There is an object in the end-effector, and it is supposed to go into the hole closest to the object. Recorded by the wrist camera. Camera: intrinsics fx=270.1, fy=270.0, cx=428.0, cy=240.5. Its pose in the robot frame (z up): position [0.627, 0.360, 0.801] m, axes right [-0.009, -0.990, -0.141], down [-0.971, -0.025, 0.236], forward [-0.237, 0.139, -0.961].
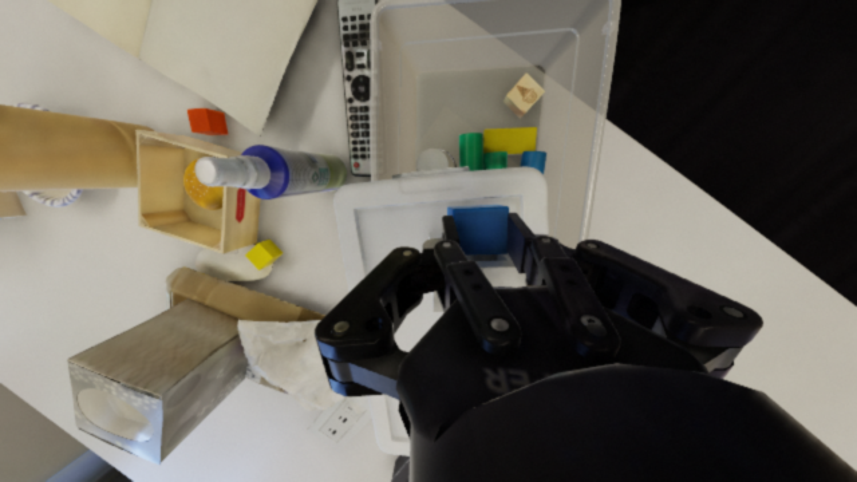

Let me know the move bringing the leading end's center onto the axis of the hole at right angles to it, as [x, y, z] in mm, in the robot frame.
[0.0, 0.6, 1.8]

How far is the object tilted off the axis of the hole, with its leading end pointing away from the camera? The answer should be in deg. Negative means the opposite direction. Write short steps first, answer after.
If it were straight, the object would be seen about 74° from end-on
It's seen about 75° from end-on
Its rear end leans 75 - 74 = 1° further from the camera, so its leading end points nearer to the camera
So: -1

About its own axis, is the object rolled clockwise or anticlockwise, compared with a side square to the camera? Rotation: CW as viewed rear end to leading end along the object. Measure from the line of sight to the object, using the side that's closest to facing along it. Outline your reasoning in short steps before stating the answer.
Across its leading end, its midline runs from [448, 253] to [504, 251]
Square to the camera, that would run from [448, 251] to [505, 252]
So it's rolled about 11° anticlockwise
So: Anticlockwise

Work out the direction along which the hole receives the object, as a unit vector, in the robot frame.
[-1.00, 0.00, 0.00]

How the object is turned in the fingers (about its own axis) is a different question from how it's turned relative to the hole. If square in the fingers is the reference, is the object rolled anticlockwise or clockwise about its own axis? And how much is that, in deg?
Anticlockwise, 1°

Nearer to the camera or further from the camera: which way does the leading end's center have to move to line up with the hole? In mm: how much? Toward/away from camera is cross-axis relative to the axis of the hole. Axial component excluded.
Hard to tell from this view: somewhere between 9.0 mm nearer and 4.0 mm further. I'd look again from closer, or from another side.

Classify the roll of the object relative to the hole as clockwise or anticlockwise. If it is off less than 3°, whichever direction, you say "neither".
neither
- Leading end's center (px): [476, 252]
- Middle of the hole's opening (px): [475, 256]
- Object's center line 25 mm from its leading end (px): [476, 213]
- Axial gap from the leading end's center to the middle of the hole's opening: 2.7 mm
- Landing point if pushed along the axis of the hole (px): [476, 256]
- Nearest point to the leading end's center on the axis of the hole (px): [475, 252]
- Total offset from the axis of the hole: 1.9 mm
